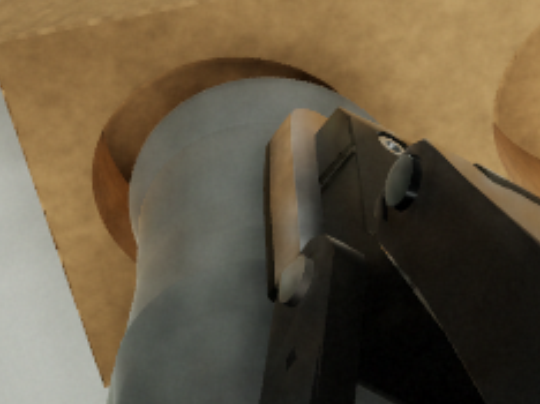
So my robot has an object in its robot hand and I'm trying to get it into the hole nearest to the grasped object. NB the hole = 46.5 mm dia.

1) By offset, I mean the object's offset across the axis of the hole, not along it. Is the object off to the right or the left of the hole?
It's off to the right.
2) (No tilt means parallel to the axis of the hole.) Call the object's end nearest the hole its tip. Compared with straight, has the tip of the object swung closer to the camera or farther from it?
farther
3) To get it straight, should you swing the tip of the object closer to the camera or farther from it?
closer
